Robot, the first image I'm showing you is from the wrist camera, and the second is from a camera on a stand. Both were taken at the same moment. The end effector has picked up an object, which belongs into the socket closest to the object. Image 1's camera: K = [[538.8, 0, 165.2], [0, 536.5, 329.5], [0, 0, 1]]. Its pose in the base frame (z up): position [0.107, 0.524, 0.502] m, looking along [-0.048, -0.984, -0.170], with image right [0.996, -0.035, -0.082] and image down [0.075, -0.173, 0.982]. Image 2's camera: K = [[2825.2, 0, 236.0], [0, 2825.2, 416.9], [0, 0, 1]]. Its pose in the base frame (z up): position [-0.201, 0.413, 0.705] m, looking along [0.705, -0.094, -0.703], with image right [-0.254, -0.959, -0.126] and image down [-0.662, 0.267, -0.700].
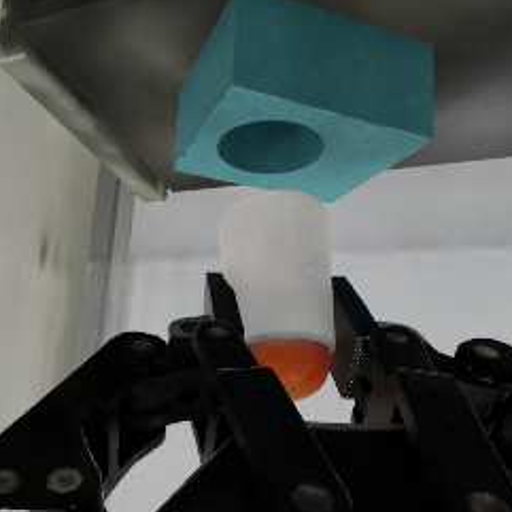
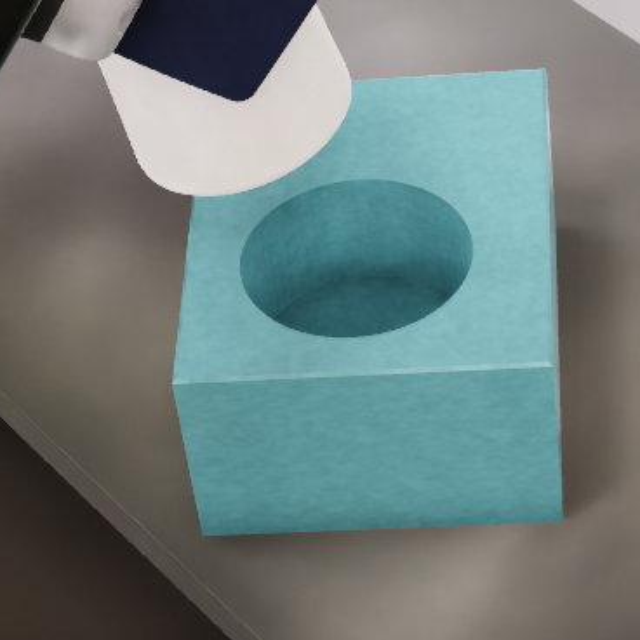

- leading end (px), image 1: x=272, y=219
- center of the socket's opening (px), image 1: x=269, y=149
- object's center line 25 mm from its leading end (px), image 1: x=276, y=290
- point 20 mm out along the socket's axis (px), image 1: x=266, y=202
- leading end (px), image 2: x=245, y=123
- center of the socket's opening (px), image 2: x=355, y=256
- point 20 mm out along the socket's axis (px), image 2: x=343, y=160
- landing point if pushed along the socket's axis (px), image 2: x=270, y=278
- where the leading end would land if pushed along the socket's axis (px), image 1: x=276, y=128
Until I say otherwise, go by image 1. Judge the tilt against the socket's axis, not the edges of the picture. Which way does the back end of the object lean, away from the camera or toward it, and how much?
Toward the camera, 11 degrees.
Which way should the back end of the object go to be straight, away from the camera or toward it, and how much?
Away from the camera, 11 degrees.
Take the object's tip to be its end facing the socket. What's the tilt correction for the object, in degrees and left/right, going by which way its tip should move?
5° right
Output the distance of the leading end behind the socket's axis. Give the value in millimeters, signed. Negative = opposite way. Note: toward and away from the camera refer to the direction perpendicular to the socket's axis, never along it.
-14.0
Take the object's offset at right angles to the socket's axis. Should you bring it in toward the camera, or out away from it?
Out away from it
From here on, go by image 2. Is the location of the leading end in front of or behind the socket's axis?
in front
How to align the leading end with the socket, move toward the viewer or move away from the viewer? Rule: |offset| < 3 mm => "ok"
ok
